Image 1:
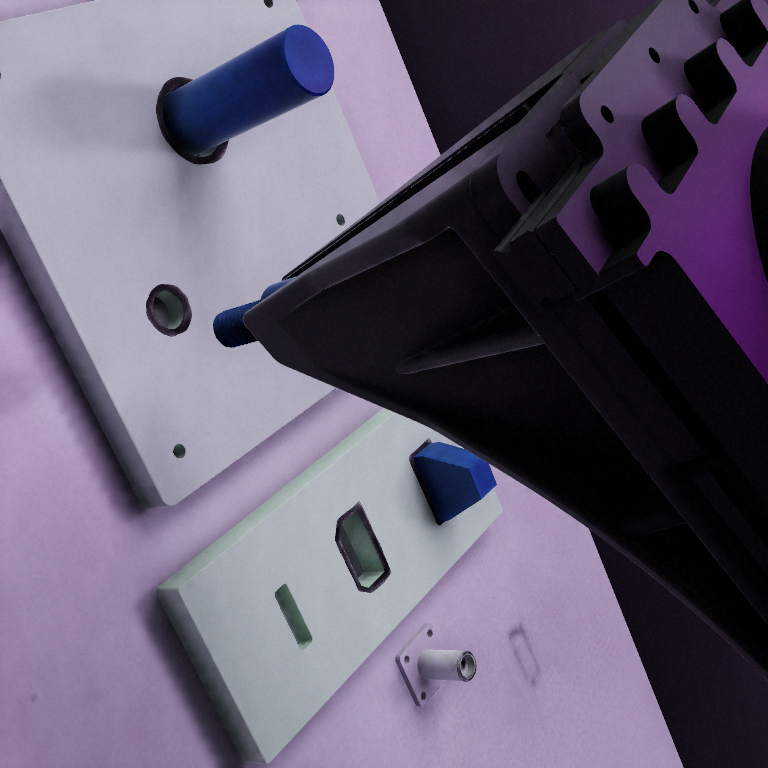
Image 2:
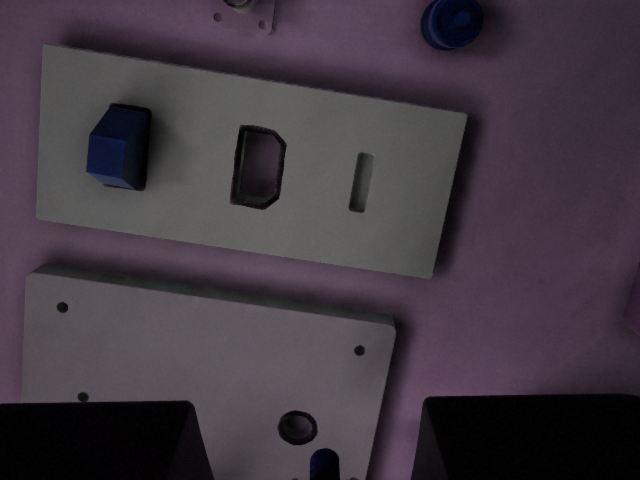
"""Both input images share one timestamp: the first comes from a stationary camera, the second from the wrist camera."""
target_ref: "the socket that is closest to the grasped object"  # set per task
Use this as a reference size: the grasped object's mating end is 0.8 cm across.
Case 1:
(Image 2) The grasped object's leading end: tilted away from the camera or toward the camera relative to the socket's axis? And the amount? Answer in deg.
0 deg
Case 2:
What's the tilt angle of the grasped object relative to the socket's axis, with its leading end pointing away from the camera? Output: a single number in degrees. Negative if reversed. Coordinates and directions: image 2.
0
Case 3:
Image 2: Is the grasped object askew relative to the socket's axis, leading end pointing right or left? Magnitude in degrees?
Right, 1 deg
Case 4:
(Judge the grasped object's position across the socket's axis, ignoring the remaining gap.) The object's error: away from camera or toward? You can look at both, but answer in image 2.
Toward the camera.
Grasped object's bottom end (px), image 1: [227, 329]
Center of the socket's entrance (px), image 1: [169, 309]
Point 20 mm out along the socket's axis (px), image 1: [223, 292]
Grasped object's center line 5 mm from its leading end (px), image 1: [243, 325]
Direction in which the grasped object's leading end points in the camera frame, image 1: [-0.74, 0.15, 0.65]
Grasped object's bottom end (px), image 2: [324, 459]
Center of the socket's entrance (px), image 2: [297, 428]
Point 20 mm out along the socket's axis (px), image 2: [295, 467]
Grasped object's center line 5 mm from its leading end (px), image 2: [324, 471]
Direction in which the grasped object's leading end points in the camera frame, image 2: [0.01, -0.27, 0.96]
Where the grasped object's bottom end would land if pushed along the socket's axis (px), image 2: [323, 412]
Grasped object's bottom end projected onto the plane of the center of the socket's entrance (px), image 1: [160, 348]
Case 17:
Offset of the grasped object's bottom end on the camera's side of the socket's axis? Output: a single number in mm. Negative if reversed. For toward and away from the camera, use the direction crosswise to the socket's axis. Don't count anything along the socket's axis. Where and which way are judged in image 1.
6.0
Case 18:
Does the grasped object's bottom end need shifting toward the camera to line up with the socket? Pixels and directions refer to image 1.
No
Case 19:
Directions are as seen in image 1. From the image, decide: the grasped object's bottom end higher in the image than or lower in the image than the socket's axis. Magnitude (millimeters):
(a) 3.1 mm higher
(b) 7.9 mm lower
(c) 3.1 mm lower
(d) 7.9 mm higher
b
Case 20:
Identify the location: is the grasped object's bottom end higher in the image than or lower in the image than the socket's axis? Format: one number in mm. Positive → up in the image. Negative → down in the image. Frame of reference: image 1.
-7.9
